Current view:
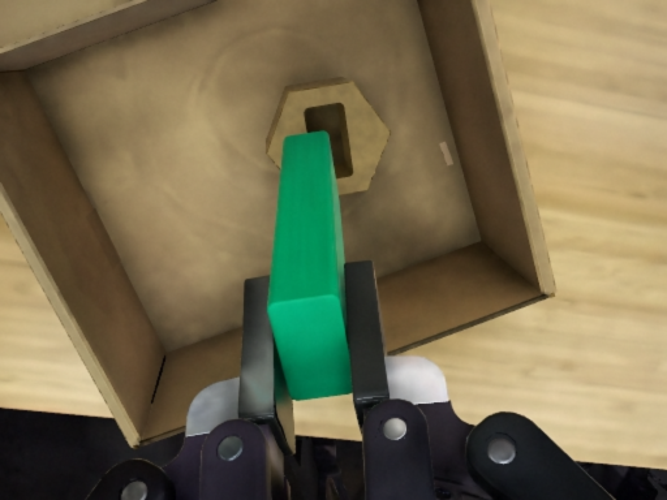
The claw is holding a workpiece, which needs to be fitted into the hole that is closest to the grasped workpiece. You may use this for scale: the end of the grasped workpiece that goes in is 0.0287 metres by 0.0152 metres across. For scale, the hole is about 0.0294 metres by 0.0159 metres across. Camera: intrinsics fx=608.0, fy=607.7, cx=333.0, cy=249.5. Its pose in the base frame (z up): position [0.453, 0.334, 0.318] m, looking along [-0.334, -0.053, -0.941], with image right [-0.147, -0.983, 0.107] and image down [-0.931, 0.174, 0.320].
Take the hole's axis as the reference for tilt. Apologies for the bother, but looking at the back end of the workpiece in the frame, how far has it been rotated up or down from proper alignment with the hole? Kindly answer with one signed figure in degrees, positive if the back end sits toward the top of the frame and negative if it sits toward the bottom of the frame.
-14°

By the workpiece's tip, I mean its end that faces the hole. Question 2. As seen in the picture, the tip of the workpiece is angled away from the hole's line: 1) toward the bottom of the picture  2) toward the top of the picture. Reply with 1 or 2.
2

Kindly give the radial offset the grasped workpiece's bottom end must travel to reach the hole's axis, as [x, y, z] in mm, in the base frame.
[3.1, -9.8, 0.0]

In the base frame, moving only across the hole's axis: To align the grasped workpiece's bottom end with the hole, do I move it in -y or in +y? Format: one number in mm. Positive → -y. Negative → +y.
9.8

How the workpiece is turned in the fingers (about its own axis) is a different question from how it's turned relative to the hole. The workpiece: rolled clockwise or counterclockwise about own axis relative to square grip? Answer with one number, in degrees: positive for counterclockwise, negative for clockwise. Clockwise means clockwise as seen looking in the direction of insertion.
0

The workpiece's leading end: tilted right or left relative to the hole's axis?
Right

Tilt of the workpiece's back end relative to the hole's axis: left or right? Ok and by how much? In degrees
Left, 4 degrees

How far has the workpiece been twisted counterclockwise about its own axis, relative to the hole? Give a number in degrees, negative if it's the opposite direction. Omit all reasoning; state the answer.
1

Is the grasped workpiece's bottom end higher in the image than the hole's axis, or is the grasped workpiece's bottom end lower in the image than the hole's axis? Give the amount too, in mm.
Lower, 4.5 mm

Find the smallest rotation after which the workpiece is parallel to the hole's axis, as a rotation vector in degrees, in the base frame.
[6, 13, 0]

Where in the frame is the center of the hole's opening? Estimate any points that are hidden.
x=329, y=142

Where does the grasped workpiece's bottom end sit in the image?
x=312, y=172

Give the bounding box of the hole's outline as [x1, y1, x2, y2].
[303, 101, 354, 182]

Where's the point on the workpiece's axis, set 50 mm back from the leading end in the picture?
x=313, y=251

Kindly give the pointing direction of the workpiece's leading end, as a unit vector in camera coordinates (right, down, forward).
[-0.03, -0.54, 0.84]

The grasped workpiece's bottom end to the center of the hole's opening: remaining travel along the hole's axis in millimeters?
Unclear when looking along the axis: about 24 to 50 mm. A look from the side would help.

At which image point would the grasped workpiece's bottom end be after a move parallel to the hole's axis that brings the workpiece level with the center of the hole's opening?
x=305, y=154

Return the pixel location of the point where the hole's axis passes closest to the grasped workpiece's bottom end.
x=339, y=158
